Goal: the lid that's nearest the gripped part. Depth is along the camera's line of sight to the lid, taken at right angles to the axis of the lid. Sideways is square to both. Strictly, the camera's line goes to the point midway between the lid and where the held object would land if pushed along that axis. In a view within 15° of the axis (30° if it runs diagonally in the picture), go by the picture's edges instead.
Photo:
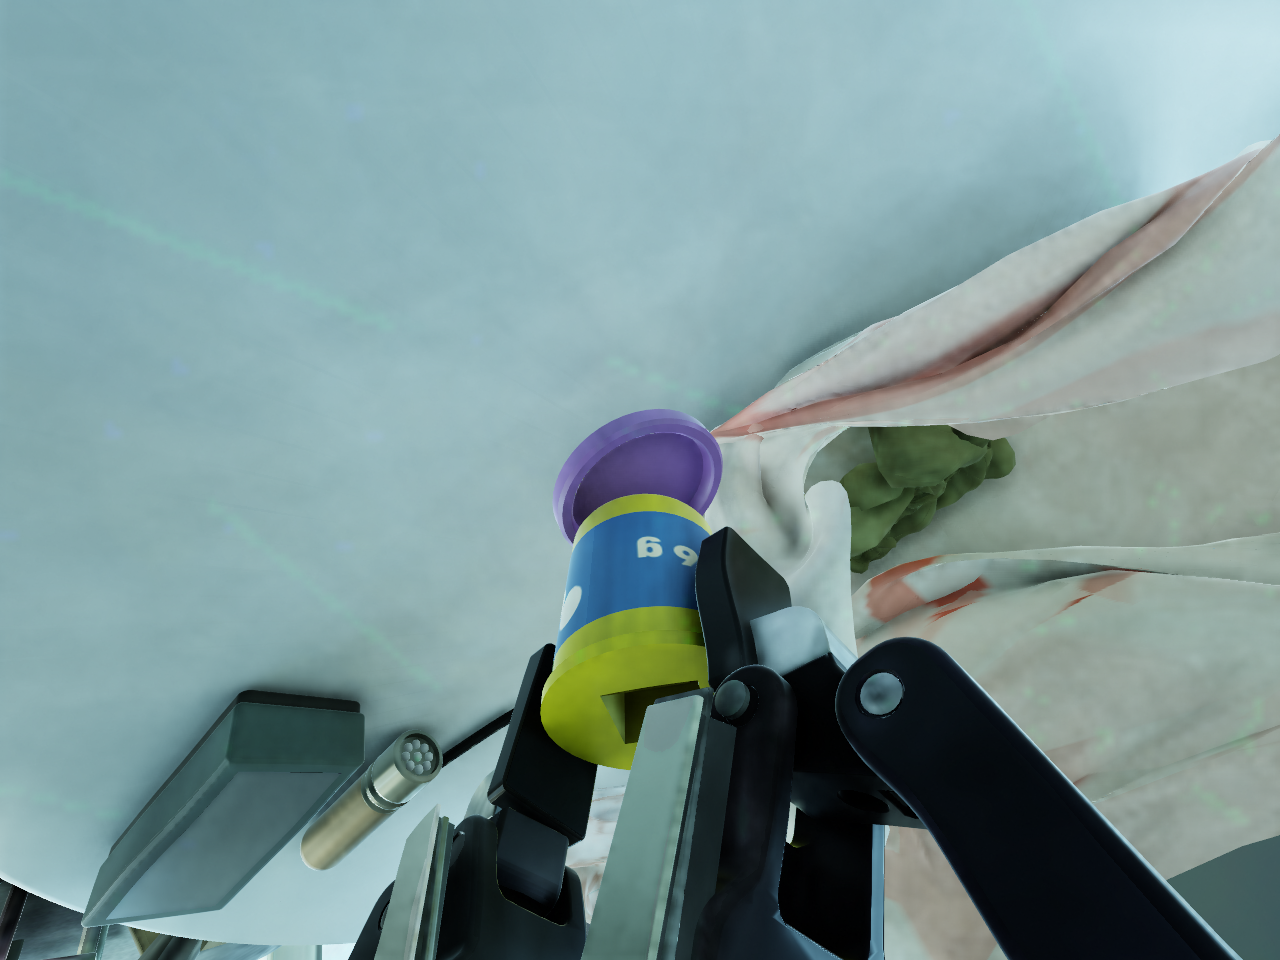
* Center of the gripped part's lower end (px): [643, 546]
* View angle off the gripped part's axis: 45°
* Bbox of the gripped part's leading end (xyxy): [573, 491, 713, 593]
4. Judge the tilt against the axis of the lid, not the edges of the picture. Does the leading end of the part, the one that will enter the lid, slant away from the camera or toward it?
away
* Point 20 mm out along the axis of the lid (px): [675, 547]
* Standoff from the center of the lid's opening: 13.2 mm
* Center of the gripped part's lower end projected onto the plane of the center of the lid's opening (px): [625, 514]
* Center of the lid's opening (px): [645, 497]
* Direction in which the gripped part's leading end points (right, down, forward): [-0.03, -0.61, 0.79]
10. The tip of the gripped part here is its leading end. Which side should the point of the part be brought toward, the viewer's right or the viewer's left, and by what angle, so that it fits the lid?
The viewer's left, 18°
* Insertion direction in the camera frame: [-0.38, -0.62, 0.69]
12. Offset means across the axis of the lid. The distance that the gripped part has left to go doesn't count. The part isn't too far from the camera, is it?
Yes, it is.
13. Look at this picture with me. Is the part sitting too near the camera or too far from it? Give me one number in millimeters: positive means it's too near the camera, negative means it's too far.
-1.9 mm
